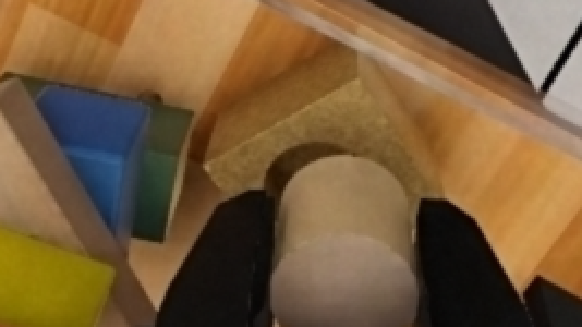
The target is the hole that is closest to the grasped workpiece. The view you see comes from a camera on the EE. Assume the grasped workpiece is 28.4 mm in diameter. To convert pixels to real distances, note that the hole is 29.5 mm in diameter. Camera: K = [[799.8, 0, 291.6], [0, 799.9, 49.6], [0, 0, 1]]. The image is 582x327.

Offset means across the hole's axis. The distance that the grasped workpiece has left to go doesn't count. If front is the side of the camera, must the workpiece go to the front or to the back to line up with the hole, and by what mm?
To the back, 14.1 mm.

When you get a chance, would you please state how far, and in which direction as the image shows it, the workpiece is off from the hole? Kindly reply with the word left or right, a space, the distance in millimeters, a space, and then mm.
right 6.3 mm

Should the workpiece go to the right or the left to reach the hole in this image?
The left

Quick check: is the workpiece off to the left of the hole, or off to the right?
It's off to the right.
